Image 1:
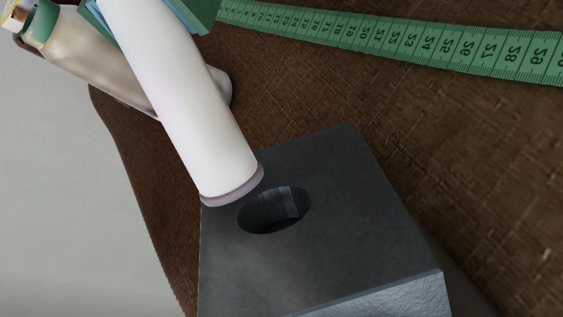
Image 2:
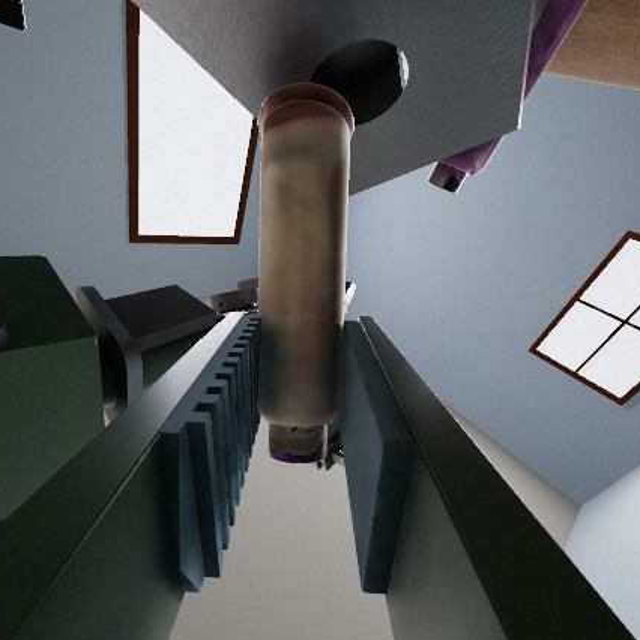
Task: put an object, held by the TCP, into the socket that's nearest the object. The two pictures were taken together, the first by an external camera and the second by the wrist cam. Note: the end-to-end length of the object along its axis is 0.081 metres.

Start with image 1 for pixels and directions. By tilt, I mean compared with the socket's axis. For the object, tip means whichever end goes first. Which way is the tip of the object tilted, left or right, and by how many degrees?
Right, 7.4 degrees
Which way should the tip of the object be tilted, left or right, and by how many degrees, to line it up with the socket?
Left, 7.4 degrees
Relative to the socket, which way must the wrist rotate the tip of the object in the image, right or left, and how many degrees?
Left, 7.4 degrees
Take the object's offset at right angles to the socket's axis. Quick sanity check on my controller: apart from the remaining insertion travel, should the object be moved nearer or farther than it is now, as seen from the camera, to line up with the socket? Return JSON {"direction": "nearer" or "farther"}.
{"direction": "nearer"}
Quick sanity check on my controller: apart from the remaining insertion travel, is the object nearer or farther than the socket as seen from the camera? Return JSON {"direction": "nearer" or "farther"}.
{"direction": "farther"}
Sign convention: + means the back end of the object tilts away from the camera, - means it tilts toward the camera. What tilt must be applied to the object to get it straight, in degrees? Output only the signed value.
-5.1
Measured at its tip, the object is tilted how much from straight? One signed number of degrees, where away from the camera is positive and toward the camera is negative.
-5.1°
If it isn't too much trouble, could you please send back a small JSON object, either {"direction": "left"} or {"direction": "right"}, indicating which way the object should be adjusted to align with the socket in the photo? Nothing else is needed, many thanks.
{"direction": "right"}
